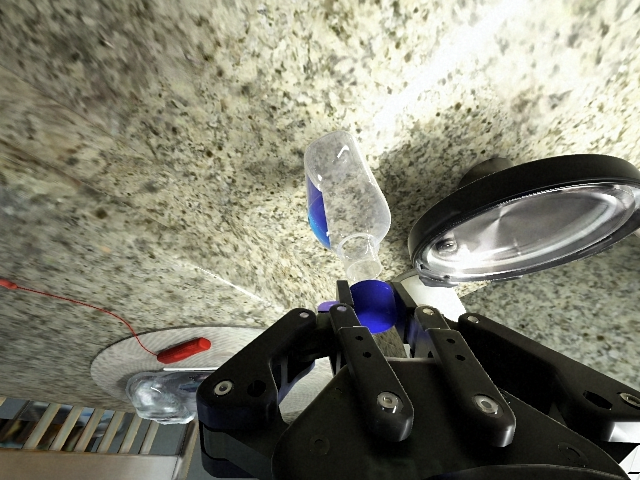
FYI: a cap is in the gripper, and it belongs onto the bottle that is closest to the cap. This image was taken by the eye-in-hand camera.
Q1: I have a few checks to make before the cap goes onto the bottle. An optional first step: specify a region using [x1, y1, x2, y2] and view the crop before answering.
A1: [310, 220, 420, 330]
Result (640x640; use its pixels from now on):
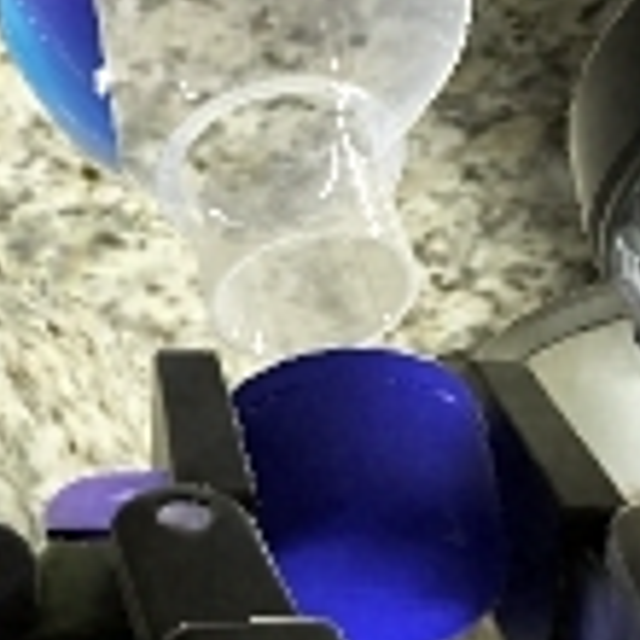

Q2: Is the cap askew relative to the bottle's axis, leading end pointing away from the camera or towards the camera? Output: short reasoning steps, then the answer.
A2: If it were straight, the cap would be seen about 57° from end-on
It's seen about 53° from end-on
Its rear end leans 57 - 53 = 4° towards the camera, so its leading end points away from the camera
Answer: Away

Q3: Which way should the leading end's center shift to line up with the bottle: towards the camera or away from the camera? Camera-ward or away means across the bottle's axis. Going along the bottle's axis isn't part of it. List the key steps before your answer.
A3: Leading end at (343, 435), bottle at (312, 296)
Gap along the axis ≈ 18.0 mm
Pushed straight on, it lands at (309, 308)
Its miss has a component of 10.9 px away from the camera
Scale that way ≈ 5.3 px/mm
Offset = 10.9 / 5.3 = 2.1 mm
Answer: Towards

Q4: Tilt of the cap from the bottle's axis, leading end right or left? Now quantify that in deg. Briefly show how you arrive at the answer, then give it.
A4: Leading end at (343, 435)
10 mm back along its center line: (355, 513)
If it were straight, that would be at (364, 515)
The difference has a component of 8.5 px left
At about 9.66 px/mm, that's 8.5 / 9.66 = 0.9 mm
Its rear end leans asin(0.9 / 10) = 5° that way, so its leading end points right
Answer: Right, 5 deg

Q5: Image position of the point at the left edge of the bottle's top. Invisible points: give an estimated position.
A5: (207, 322)

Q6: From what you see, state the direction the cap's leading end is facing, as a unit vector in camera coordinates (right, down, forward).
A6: [0.03, -0.64, 0.76]

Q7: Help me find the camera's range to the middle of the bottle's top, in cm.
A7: 17.5 cm

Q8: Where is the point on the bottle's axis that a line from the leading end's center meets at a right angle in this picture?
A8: (346, 424)
